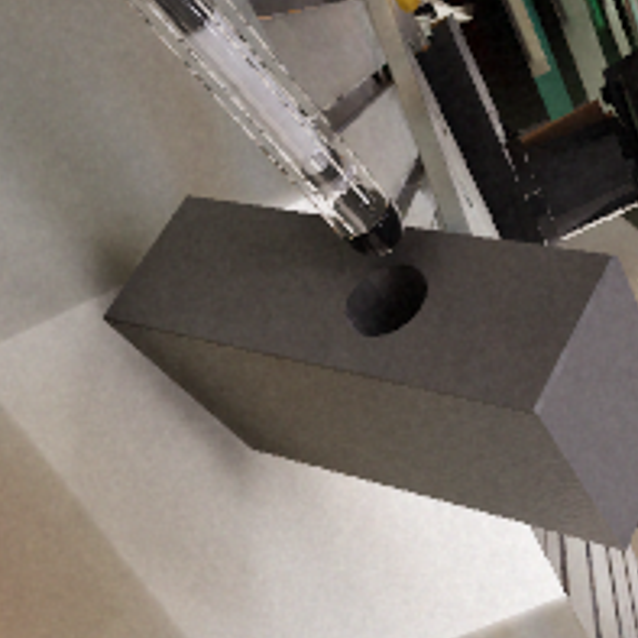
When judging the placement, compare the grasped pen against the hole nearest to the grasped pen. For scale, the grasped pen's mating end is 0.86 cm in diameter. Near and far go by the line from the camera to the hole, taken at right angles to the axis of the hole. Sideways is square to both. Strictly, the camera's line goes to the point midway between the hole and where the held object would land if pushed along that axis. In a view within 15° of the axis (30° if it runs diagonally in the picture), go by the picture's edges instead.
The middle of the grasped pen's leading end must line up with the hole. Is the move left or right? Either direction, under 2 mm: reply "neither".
Left

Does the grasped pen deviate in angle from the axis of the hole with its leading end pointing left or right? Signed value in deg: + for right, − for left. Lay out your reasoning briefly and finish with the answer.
Leading end at (382, 236)
30 mm back along its center line: (234, 64)
If it were straight, that would be at (254, 51)
The difference has a component of 23.5 px left
At about 8.69 px/mm, that's 23.5 / 8.69 = 2.7 mm
Its tail end leans asin(2.7 / 30) = 5° that way, so its leading end points right
Final answer: +5

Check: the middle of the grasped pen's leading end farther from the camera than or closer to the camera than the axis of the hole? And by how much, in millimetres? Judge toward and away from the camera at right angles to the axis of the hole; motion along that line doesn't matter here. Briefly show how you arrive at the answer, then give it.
Leading end at (382, 236), hole at (385, 299)
Gap along the axis ≈ 1.8 mm
Pushed straight in, it lands at (388, 245)
Its miss has a component of 42.7 px farther from the camera
Scale that way ≈ 4.78 px/mm
Offset = 42.7 / 4.78 = 8.9 mm
Final answer: 8.9 mm farther

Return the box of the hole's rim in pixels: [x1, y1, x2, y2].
[345, 263, 427, 336]

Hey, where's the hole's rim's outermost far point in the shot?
(368, 274)

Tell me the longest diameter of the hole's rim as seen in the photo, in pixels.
91

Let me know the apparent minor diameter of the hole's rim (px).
61

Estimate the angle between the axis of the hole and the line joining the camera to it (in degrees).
50

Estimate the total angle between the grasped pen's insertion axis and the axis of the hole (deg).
5
